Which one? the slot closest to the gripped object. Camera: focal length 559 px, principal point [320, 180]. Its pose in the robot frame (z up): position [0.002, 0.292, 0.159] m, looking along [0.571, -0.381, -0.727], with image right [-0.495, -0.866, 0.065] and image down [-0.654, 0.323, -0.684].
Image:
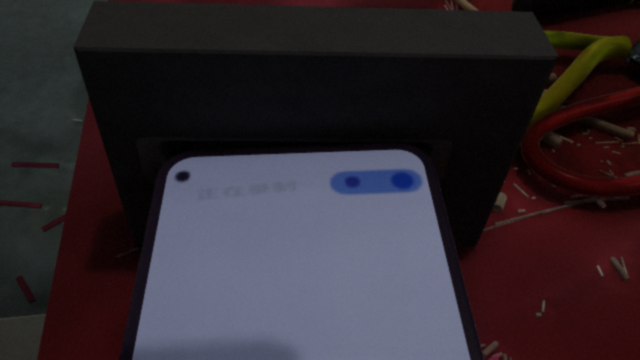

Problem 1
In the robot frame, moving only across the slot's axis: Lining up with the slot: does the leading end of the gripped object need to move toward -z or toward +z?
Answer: -z
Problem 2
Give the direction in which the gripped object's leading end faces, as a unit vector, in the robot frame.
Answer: [0.89, -0.46, 0.01]
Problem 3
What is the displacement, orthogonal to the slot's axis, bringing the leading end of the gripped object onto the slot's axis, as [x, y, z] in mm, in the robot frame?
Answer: [-0.1, -0.2, -2.2]
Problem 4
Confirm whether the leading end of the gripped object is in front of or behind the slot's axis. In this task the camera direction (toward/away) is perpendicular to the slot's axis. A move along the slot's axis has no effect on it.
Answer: In front
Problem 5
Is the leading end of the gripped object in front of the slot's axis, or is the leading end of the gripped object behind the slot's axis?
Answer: In front
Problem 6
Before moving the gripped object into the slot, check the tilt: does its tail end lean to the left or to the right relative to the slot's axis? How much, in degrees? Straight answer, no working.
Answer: Left, 0.2 deg
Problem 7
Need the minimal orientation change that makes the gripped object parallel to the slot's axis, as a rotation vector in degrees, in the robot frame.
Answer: [0, 0, 0]
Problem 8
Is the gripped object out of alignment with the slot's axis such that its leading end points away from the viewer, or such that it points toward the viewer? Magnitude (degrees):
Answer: Toward, 0.6 deg
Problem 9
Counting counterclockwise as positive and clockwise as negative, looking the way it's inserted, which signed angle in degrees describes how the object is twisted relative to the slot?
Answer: 3.5°
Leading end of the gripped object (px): [296, 160]
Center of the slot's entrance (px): [297, 162]
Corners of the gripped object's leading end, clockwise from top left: [177, 148], [412, 140], [407, 172], [186, 180]
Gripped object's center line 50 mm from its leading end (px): [300, 316]
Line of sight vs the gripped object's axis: 45.5 deg
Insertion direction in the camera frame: [-0.05, -0.73, 0.68]
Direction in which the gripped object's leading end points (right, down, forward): [-0.05, -0.74, 0.68]
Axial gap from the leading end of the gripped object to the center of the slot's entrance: 1.4 mm
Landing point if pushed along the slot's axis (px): [296, 157]
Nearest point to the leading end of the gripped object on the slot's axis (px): [297, 166]
